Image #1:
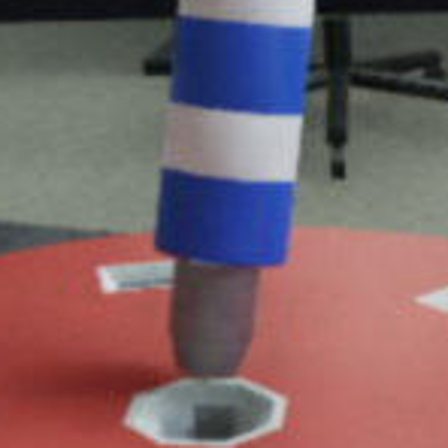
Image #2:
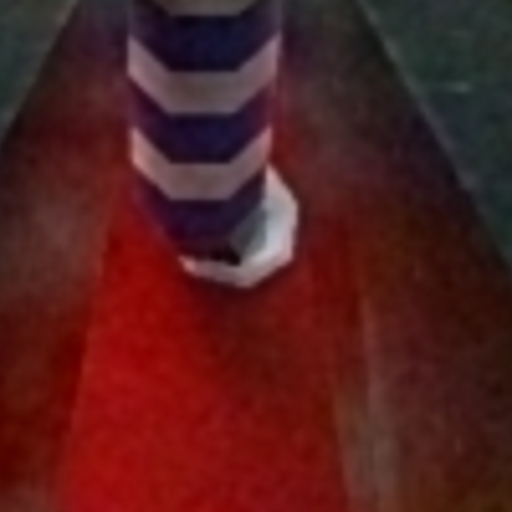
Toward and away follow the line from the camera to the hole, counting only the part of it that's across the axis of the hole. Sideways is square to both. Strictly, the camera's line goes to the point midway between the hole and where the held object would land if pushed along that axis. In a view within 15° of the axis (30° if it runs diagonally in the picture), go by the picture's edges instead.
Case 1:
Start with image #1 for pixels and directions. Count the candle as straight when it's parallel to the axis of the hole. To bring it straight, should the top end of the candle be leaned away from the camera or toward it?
Lean it 10 degrees toward the camera.

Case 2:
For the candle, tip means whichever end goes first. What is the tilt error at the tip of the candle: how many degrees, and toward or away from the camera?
10° toward the camera

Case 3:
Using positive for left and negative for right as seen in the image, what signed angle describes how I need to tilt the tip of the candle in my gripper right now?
-10°

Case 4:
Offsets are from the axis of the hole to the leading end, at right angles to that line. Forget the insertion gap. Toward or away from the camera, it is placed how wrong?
Too far away from the camera

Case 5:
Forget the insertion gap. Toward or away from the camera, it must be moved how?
Toward the camera

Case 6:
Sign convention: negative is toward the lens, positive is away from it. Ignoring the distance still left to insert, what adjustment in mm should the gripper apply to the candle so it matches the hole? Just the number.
-5
